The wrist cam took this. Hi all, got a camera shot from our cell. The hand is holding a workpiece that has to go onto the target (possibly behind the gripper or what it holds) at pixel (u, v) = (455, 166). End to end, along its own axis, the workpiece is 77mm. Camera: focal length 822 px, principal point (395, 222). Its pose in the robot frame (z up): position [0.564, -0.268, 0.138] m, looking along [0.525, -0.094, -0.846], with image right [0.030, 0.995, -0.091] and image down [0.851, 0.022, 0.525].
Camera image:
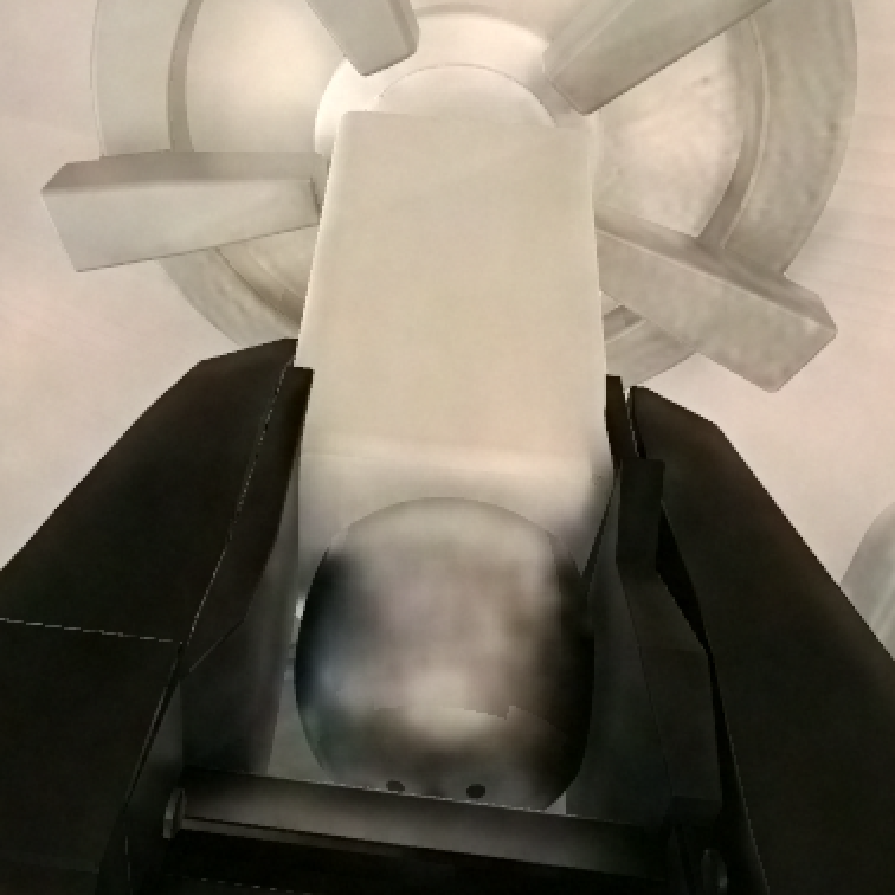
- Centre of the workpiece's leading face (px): (452, 219)
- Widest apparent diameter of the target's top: 212 px
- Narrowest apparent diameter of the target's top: 187 px
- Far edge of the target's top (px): (450, 255)
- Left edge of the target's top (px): (349, 160)
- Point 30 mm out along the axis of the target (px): (449, 267)
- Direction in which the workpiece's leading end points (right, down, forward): [0.09, -0.58, 0.81]
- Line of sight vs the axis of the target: 28 degrees
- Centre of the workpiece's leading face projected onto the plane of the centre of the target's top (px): (455, 163)
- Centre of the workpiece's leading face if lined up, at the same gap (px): (452, 222)

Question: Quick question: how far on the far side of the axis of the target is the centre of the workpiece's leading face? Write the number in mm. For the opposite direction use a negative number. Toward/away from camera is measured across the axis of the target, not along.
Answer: -0.6

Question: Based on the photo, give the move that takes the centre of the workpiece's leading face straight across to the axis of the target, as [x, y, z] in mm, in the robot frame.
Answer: [0.6, -0.1, 0.0]

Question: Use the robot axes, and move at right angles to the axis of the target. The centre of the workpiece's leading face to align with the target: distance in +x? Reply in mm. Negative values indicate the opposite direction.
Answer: 0.6

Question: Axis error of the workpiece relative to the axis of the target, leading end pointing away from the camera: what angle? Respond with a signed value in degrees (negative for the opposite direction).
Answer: -4

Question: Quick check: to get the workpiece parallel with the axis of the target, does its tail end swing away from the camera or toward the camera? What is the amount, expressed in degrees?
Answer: Toward, 4 degrees

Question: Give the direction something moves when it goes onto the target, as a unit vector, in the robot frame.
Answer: [0.00, 0.00, -1.00]

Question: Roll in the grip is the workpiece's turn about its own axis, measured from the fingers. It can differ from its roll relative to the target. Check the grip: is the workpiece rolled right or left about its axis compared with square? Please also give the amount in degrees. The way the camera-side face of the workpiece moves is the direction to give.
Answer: Left, 1 degree

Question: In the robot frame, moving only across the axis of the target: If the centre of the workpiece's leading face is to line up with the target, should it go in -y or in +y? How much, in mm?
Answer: -y, 0.1 mm
